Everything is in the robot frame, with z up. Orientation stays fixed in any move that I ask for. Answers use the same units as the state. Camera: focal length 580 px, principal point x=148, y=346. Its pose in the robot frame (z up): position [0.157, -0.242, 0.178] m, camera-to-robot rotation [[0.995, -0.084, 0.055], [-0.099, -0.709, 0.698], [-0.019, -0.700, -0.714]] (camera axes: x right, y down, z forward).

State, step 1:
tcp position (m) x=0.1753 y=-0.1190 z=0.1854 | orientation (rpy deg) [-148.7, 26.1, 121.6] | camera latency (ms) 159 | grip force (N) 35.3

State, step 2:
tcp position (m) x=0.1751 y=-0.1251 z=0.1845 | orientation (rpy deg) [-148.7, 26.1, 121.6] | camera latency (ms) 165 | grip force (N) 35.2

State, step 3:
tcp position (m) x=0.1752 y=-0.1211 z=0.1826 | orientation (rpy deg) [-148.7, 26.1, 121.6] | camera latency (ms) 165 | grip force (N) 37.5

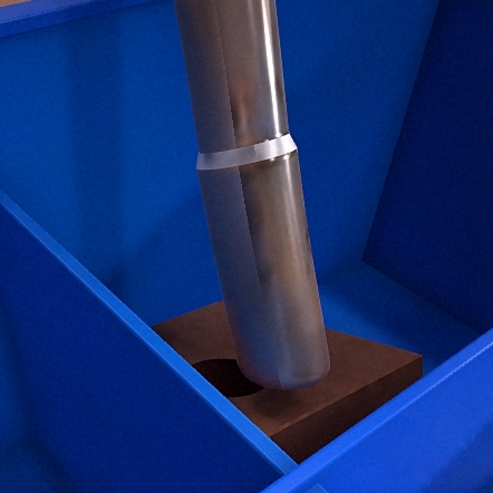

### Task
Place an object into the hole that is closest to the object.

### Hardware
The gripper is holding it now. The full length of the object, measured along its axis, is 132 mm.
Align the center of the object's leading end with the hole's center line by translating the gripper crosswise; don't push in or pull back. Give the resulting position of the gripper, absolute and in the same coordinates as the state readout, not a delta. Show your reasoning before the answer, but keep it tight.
Now at x=0.1752 y=-0.1211 z=0.1826
Move by x=-0.0099 y=0.0160 z=-0.0083
x: 0.1752 - 0.0099 = 0.1653
y: -0.1211 + 0.0160 = -0.1051
z: 0.1826 - 0.0083 = 0.1743
=> x=0.1653 y=-0.1051 z=0.1743

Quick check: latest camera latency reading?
165 ms

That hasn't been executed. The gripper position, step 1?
x=0.1753 y=-0.1190 z=0.1854
